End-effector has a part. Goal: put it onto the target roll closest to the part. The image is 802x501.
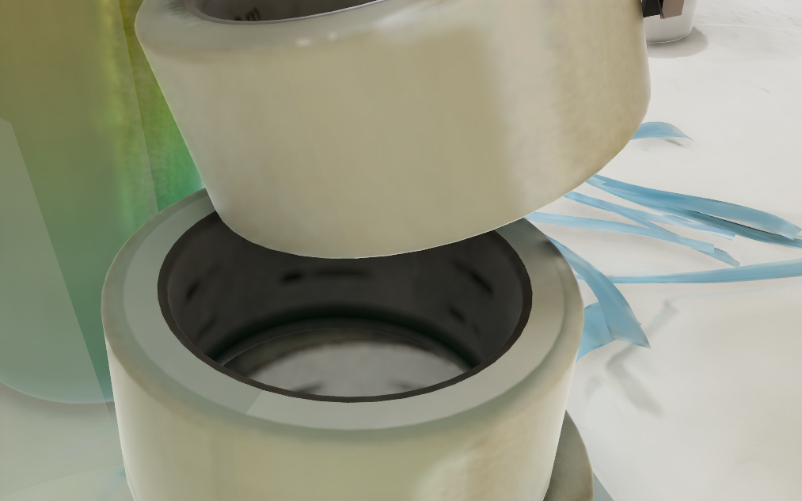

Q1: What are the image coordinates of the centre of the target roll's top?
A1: [348, 274]

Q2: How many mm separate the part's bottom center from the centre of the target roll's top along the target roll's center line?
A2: 20.2 mm

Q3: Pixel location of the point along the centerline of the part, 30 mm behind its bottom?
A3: [391, 9]

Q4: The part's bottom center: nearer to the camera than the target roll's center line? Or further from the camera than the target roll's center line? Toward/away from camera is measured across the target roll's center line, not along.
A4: Further

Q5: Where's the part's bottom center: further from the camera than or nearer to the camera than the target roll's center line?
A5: Further

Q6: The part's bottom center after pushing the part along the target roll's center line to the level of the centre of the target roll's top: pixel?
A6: [417, 197]

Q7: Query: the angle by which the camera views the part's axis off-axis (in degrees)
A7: 64 degrees

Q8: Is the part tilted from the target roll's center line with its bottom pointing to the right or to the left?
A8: Right

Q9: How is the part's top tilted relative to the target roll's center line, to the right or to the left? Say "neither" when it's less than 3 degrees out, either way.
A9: Left

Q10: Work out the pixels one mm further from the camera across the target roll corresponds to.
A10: 2.6

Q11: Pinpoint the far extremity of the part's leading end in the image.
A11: [422, 39]

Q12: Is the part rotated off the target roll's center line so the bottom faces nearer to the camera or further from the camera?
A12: Further

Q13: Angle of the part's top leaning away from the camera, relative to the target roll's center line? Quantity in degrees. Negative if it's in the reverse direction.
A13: -2

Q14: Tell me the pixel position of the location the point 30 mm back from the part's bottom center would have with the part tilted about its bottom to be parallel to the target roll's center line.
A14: [434, 3]

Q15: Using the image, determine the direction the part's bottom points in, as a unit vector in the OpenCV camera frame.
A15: [0.26, 0.79, 0.56]

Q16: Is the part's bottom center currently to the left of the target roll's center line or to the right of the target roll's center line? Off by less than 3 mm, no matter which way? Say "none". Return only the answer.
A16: Right

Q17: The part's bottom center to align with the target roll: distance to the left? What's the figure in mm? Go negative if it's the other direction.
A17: 15.3

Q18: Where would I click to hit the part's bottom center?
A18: [423, 125]
